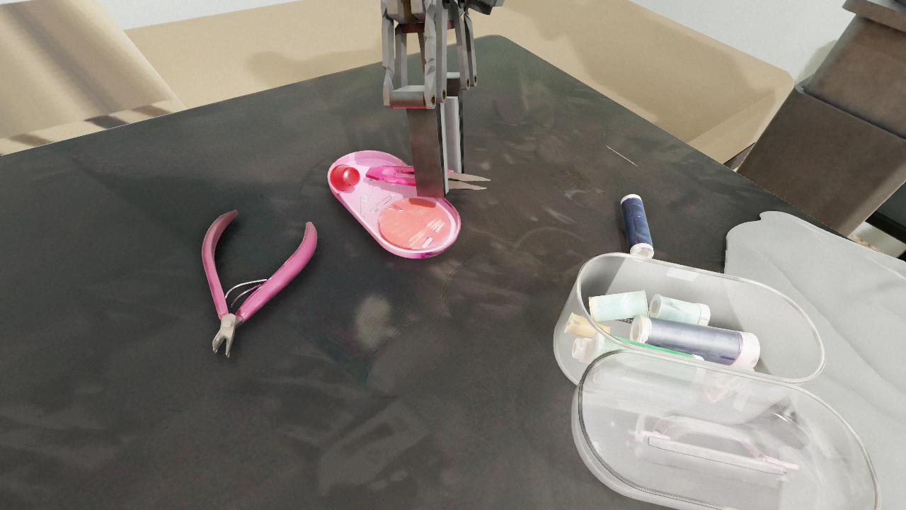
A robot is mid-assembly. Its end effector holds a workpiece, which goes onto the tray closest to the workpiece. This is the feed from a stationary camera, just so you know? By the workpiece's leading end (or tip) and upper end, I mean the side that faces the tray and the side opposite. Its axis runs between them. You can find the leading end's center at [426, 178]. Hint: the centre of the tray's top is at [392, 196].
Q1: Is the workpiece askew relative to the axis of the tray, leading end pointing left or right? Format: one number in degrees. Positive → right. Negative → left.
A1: 10
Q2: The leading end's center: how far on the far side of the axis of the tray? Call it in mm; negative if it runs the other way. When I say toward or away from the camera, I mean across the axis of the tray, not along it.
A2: 9
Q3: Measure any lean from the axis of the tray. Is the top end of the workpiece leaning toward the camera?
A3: No
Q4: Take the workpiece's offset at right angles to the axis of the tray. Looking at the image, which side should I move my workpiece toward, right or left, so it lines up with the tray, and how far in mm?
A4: Left, 25 mm
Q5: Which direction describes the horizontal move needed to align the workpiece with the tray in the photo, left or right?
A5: Left
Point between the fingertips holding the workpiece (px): [441, 184]
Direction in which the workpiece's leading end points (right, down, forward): [0.08, 0.75, 0.66]
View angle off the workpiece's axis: 58°
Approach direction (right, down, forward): [-0.11, 0.67, 0.74]
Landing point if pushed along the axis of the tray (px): [425, 191]
